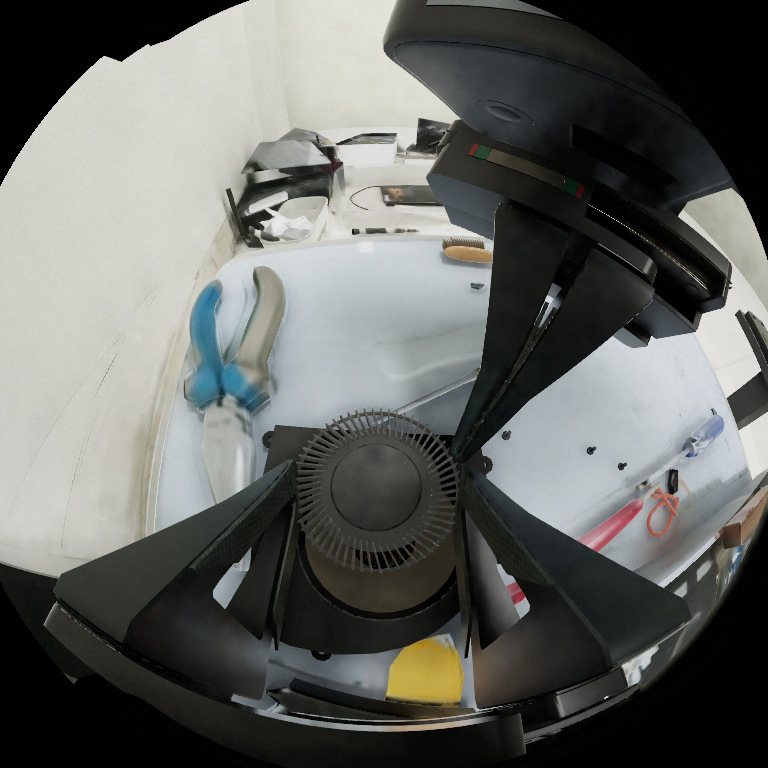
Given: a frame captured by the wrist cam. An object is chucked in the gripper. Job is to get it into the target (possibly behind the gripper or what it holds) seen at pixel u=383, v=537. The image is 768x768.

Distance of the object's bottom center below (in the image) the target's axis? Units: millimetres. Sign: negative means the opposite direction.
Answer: -17.5
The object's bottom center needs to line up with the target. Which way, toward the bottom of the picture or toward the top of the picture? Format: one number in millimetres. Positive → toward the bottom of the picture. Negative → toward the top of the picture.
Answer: 17.5
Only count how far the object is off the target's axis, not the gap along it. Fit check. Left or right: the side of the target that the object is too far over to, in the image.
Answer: Left
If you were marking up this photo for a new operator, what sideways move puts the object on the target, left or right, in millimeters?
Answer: Right, 2.4 mm
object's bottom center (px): (376, 488)
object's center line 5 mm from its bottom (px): (376, 486)
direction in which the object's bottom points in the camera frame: [-0.01, 0.50, 0.87]
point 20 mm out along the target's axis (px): (383, 537)
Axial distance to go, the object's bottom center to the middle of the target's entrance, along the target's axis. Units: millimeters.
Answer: Can't tell exactly when looking along the axis: roughly 0 to 7 mm. A look from the side would settle it.
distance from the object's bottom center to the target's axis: 17.7 mm
